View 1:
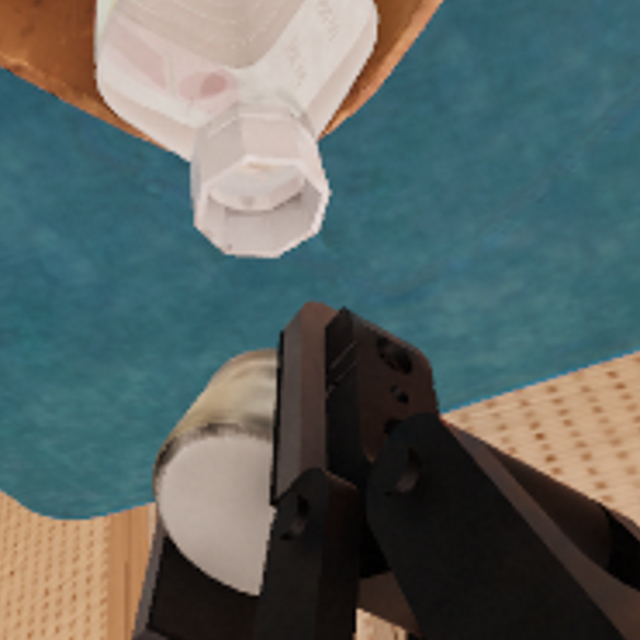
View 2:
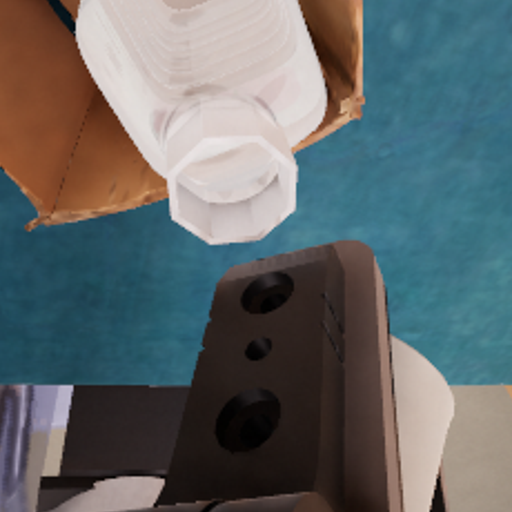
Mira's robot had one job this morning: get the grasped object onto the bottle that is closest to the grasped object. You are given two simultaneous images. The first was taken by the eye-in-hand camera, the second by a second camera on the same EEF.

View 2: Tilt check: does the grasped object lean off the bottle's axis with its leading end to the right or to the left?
right

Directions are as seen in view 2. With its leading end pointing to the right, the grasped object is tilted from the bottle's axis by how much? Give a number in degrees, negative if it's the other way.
33.6

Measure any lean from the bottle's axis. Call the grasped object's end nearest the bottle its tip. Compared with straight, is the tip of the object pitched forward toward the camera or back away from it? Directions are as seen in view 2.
The tip is pitched forward toward the camera.

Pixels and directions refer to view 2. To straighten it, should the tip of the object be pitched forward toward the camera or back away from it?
The tip should be pitched back away from the camera.

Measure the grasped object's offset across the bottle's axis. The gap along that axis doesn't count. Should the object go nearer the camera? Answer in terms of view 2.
Yes

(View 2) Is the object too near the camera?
No
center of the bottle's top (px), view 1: (261, 209)
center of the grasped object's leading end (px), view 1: (289, 433)
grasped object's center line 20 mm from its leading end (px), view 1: (247, 510)
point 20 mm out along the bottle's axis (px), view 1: (275, 283)
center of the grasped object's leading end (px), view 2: (348, 378)
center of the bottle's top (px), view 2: (233, 193)
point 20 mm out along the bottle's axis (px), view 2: (244, 258)
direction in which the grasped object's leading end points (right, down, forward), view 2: [0.36, -0.66, 0.66]
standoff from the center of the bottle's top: 39.2 mm
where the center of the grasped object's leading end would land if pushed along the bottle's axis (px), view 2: (300, 228)
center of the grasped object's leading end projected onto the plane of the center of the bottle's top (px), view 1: (261, 272)

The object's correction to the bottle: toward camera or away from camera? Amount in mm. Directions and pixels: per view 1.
Toward camera, 16.8 mm.

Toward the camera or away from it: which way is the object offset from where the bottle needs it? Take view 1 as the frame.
Away
